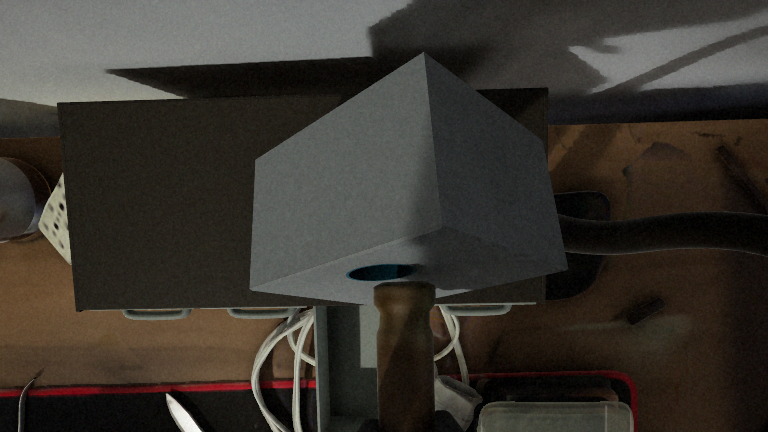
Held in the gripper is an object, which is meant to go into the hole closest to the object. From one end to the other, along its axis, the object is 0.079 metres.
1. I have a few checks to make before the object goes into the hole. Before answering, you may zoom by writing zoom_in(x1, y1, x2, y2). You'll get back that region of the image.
zoom_in(260, 182, 510, 432)
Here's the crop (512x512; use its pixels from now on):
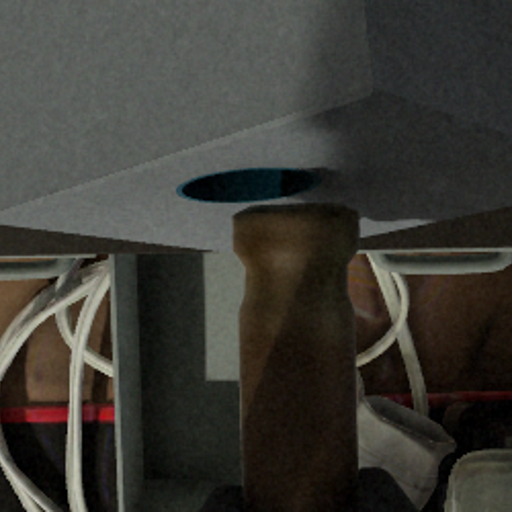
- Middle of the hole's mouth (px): (248, 186)
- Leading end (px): (294, 203)
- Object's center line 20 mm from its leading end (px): (304, 384)
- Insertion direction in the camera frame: [-0.06, -0.93, 0.35]
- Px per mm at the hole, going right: 8.4
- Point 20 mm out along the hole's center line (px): (258, 362)
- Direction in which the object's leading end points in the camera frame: [-0.05, -0.98, 0.17]
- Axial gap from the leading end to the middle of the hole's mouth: 0.0029 m
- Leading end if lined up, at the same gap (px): (249, 210)
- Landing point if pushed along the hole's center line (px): (293, 179)

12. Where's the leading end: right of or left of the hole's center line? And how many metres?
Right, 0.0053 m

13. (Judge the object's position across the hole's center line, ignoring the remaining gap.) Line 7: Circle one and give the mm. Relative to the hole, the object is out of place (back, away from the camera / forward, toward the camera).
Forward, toward the camera, 2.3 mm

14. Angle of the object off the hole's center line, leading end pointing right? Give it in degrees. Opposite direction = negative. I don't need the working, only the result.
+0.7

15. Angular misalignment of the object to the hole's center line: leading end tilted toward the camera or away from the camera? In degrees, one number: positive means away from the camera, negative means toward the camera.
-10.8
